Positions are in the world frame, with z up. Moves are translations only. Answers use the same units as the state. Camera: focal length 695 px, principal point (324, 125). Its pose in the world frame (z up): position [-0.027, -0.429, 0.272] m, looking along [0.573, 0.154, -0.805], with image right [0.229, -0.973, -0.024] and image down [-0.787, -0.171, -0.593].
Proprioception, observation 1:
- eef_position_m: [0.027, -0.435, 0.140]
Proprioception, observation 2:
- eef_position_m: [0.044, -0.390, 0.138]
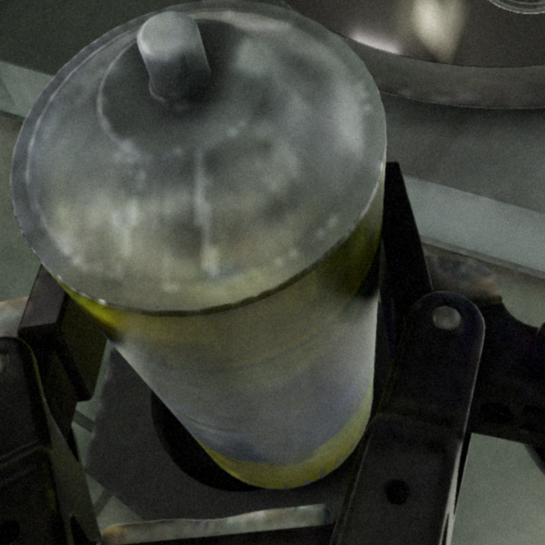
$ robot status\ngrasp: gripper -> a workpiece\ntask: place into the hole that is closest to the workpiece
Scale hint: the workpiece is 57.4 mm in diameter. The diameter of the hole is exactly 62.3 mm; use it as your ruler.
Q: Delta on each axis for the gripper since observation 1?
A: [0.017, 0.045, -0.002]
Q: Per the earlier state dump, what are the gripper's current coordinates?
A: [0.044, -0.390, 0.138]
